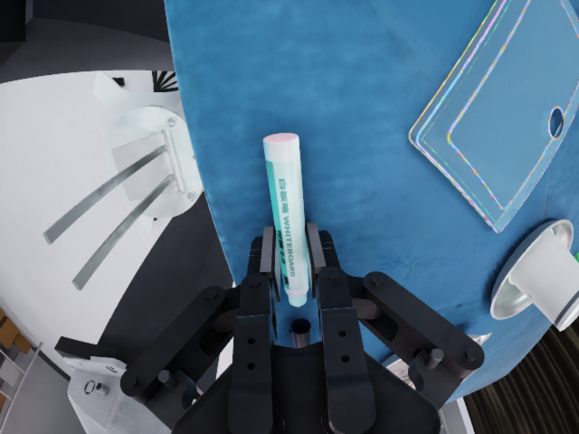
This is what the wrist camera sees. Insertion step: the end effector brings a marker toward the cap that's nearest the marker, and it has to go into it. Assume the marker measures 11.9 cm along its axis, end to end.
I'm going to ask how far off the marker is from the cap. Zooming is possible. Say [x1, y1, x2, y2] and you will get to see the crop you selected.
[230, 230, 350, 350]
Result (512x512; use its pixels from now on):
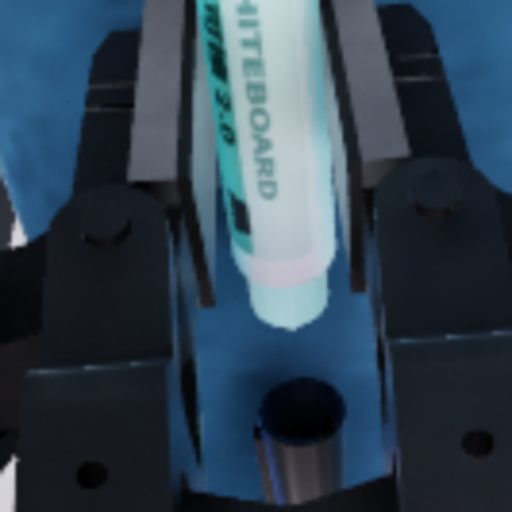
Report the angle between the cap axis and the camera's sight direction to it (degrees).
36
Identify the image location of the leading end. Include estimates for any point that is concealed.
(292, 325)
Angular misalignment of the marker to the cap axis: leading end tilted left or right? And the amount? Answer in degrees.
0°
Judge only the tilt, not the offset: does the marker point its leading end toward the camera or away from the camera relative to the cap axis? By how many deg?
3° away
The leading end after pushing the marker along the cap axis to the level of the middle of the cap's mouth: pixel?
(302, 417)
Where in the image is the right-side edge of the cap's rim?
(339, 406)
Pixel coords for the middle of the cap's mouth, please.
(302, 410)
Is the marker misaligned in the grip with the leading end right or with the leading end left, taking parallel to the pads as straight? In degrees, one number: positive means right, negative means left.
0
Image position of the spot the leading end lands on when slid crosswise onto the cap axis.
(291, 318)
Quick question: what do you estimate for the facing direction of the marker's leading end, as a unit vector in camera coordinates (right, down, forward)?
[0.09, 0.83, 0.54]
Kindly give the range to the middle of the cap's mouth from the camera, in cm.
20.7 cm
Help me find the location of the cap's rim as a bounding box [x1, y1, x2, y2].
[264, 381, 339, 440]
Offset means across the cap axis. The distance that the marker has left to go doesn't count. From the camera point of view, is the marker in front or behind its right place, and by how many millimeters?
In front, 1.6 mm
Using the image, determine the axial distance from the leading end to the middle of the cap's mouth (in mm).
27.6
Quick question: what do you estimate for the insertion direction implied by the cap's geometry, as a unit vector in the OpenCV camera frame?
[0.09, 0.86, 0.49]
